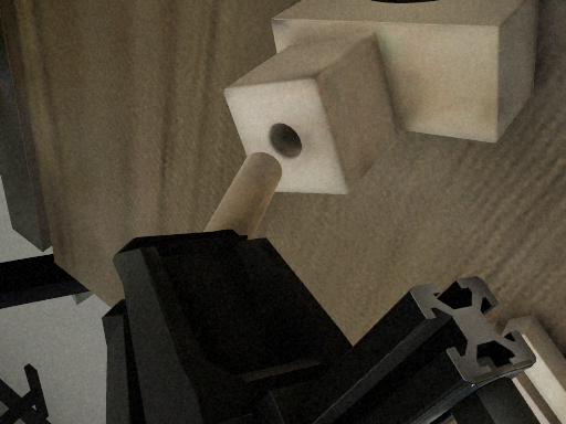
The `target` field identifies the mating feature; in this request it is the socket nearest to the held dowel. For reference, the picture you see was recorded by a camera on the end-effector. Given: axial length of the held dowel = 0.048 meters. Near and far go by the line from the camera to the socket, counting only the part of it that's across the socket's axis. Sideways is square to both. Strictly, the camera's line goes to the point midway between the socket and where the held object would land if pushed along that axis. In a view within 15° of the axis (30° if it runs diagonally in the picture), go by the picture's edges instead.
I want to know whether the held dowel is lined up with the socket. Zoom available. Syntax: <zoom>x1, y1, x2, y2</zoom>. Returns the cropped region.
<zoom>120, 50, 350, 280</zoom>
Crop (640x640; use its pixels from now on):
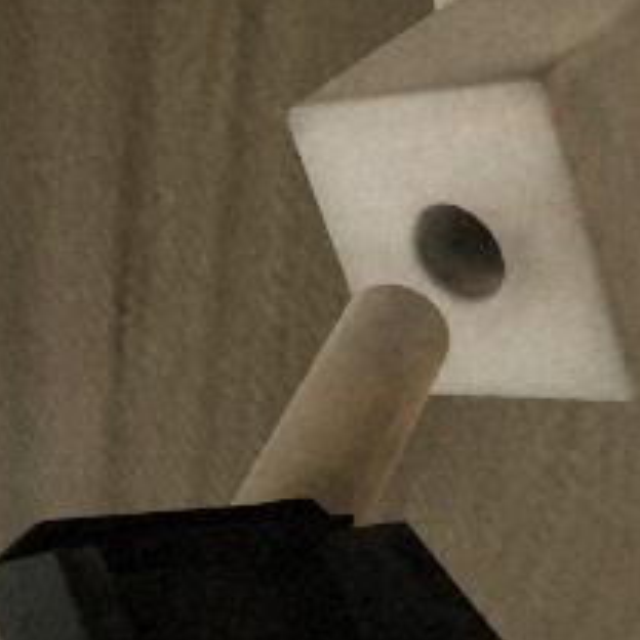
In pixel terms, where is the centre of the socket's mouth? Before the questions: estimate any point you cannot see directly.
(456, 254)
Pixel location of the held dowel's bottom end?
(398, 329)
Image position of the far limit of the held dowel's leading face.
(366, 359)
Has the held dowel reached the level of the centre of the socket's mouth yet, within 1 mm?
no
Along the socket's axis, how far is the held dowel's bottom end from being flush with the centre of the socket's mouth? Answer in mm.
10.6 mm
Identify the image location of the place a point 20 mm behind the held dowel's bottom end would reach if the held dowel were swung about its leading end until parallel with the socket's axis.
(244, 458)
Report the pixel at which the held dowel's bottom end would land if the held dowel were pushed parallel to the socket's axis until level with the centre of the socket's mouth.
(468, 269)
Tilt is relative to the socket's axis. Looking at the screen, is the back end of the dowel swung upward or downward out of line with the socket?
downward
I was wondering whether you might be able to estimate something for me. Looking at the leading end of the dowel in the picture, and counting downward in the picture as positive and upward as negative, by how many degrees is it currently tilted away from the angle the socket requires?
-13°
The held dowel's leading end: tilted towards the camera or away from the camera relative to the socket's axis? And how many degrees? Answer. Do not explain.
away, 15°
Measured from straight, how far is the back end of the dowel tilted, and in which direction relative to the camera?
15°, toward the camera
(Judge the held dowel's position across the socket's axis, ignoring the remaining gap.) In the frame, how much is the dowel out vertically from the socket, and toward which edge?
1.6 mm, toward the bottom edge
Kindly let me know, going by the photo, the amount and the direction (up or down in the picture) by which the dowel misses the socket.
Down, 1.6 mm
